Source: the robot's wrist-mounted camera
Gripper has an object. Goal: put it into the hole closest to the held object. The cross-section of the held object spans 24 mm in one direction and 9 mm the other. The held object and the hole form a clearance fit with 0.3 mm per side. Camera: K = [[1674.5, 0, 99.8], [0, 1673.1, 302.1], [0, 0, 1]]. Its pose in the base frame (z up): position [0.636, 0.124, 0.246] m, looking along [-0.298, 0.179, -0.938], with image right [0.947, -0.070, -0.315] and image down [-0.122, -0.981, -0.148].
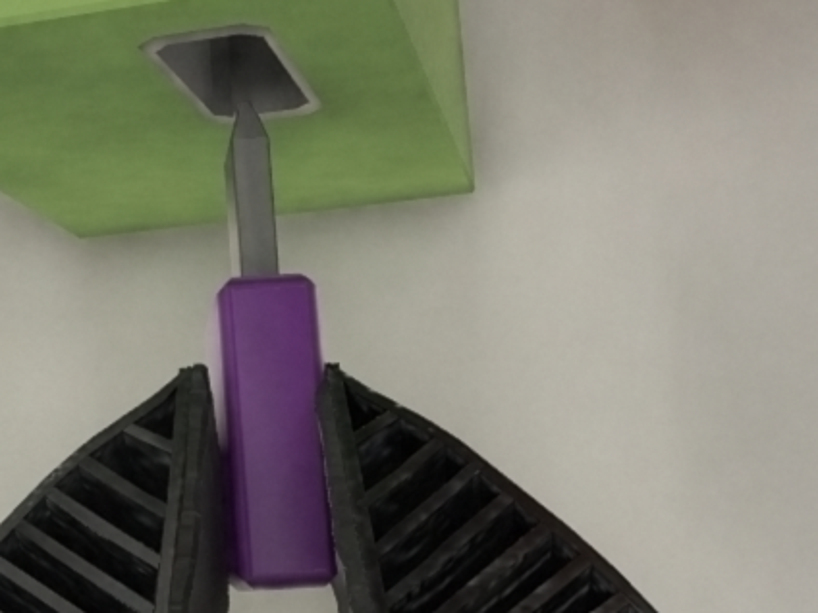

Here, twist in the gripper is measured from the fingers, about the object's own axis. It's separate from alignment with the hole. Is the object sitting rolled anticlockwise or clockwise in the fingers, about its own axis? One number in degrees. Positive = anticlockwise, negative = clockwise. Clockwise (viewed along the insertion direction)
-7

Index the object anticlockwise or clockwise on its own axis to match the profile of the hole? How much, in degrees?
anticlockwise, 17 deg

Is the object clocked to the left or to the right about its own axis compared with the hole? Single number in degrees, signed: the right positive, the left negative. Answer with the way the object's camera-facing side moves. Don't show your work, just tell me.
17

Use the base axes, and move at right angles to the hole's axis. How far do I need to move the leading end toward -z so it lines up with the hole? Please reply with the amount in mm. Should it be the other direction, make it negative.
-5

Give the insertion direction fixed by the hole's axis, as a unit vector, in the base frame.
[0.02, 1.00, 0.00]

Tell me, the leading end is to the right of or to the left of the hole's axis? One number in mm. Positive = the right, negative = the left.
0

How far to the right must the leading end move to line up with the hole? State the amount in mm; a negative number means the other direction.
0

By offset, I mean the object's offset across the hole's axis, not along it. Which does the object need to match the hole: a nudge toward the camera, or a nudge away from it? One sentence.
It needs a nudge toward the camera.

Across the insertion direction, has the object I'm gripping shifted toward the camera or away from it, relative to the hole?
It has shifted away from the camera.

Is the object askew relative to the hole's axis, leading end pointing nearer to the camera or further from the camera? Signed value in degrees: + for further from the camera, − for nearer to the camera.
0

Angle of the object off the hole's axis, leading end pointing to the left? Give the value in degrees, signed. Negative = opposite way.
0

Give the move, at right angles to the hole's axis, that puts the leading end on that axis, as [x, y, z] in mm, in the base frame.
[0.9, 0.0, 5.5]

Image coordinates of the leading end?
(242, 111)

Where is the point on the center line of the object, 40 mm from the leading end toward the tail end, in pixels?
(274, 534)

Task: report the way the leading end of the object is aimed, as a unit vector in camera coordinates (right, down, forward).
[-0.06, -0.98, 0.17]

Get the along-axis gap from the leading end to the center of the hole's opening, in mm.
2 mm

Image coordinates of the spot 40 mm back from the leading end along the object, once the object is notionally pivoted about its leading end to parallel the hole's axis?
(271, 534)

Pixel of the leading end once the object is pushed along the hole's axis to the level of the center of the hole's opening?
(241, 95)
